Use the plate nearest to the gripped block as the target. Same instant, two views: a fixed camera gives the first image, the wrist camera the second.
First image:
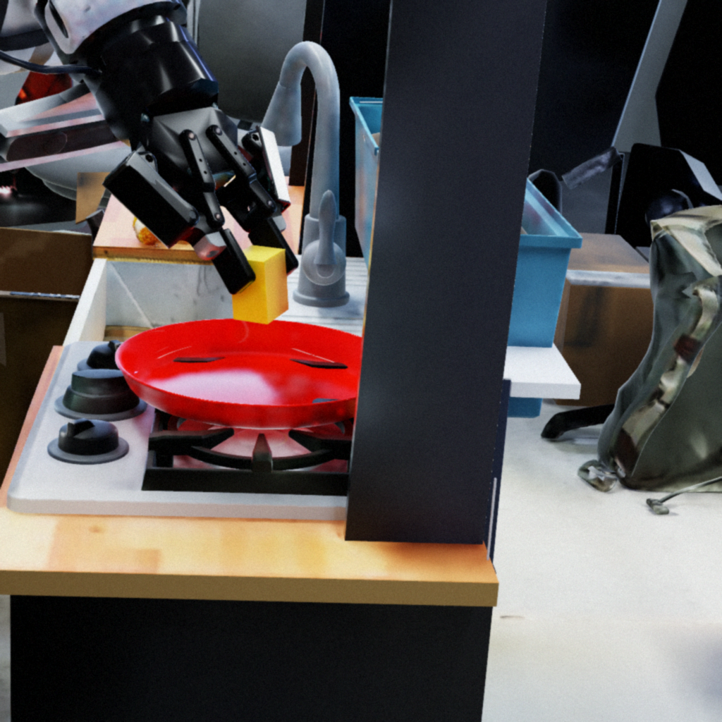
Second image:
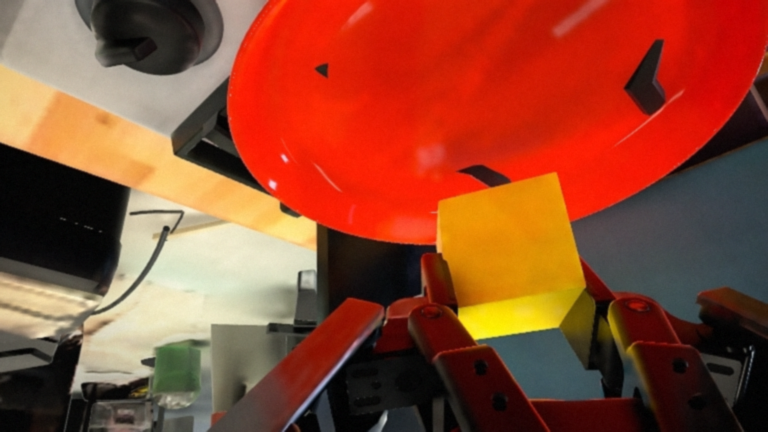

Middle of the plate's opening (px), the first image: [258, 358]
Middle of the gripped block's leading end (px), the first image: [261, 314]
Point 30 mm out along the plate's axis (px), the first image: [260, 313]
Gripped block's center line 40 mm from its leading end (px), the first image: [257, 253]
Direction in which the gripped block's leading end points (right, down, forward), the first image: [0.04, 0.96, 0.27]
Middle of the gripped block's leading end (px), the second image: [490, 211]
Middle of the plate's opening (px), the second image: [481, 139]
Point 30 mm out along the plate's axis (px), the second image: [494, 208]
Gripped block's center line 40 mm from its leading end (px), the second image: [507, 318]
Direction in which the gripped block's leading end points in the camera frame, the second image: [-0.01, -0.82, 0.57]
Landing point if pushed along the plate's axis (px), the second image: [478, 142]
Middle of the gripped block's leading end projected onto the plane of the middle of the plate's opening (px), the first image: [259, 359]

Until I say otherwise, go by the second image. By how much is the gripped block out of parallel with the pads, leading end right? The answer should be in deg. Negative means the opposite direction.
0.2

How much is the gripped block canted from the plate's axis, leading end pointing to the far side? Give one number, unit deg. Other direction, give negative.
6.2

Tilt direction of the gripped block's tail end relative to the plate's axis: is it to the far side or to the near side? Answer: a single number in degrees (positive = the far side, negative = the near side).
-6.2

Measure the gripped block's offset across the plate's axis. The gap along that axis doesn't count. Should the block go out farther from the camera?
No

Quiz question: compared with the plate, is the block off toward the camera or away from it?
Away from it

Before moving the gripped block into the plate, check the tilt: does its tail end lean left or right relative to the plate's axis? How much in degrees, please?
Left, 1.0 deg

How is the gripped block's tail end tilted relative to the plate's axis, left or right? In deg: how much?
Left, 1.0 deg

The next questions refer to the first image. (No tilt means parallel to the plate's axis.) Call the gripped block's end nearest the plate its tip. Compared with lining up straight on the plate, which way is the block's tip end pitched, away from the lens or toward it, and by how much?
Toward the lens, 2.0°

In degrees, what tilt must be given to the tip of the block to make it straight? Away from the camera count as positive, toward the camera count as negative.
+2.0°
